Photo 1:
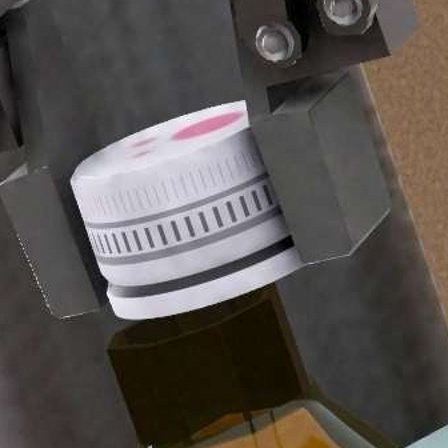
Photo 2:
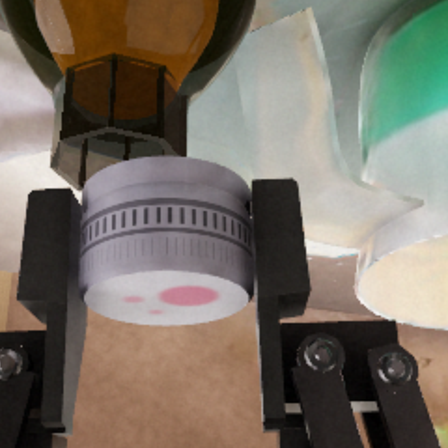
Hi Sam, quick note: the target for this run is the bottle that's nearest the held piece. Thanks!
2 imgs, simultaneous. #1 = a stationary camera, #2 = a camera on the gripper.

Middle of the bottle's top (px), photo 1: [191, 316]
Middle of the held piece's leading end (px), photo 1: [223, 274]
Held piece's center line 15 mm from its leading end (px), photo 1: [184, 163]
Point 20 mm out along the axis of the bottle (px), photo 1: [139, 170]
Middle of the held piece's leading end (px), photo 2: [166, 199]
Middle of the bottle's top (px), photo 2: [118, 167]
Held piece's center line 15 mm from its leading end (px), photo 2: [166, 280]
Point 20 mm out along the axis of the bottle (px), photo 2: [112, 274]
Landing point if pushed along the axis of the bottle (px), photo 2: [166, 174]
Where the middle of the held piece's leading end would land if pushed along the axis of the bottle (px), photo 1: [236, 310]

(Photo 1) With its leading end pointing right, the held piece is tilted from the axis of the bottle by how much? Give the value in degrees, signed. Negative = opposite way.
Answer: 0

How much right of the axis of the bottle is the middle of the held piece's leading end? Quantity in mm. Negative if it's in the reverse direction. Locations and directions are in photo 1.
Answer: 6

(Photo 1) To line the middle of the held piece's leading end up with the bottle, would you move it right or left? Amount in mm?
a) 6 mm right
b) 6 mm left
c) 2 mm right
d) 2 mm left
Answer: b

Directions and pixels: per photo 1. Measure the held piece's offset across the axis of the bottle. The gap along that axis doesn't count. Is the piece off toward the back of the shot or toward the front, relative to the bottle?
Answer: Toward the front

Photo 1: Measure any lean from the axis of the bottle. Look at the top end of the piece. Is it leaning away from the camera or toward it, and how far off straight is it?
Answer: Toward the camera, 2 degrees

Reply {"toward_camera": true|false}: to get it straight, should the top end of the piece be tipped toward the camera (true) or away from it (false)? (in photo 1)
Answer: {"toward_camera": false}
